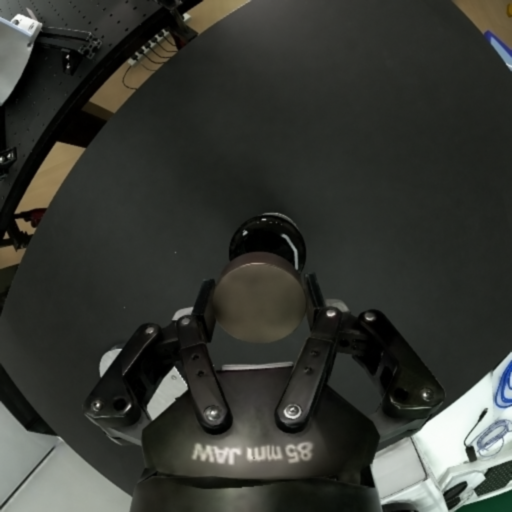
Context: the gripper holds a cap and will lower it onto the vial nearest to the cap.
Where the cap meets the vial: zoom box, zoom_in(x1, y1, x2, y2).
zoom_in(180, 190, 340, 350)
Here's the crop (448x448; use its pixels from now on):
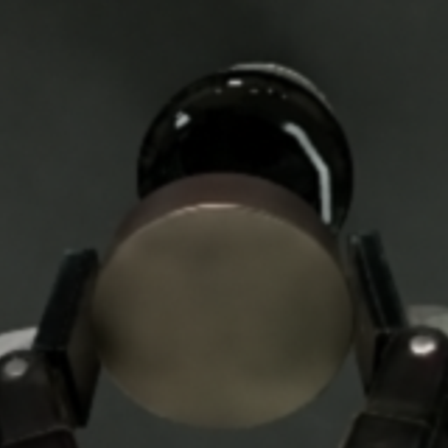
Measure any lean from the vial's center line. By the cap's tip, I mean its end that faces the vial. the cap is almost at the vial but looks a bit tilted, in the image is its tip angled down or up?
its tip is angled up.
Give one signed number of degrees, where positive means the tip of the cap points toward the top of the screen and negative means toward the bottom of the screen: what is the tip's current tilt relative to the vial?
11
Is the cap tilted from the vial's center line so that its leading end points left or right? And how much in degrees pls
4 deg left
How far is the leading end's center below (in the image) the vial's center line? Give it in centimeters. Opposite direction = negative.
+1.43
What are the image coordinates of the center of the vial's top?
[236, 199]
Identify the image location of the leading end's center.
[223, 285]
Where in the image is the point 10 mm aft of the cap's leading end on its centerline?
[222, 308]
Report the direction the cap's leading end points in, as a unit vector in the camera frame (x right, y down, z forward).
[0.03, -0.37, 0.93]
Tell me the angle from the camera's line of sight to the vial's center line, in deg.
13
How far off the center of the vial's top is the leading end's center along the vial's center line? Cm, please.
Hard to tell from nearly end-on: probably 1.00 to 2.90 cm. A side view would help.
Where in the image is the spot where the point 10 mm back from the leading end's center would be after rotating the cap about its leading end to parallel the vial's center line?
[218, 300]
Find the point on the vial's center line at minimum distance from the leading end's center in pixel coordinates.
[227, 223]
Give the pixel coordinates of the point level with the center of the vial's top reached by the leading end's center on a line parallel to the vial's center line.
[232, 254]
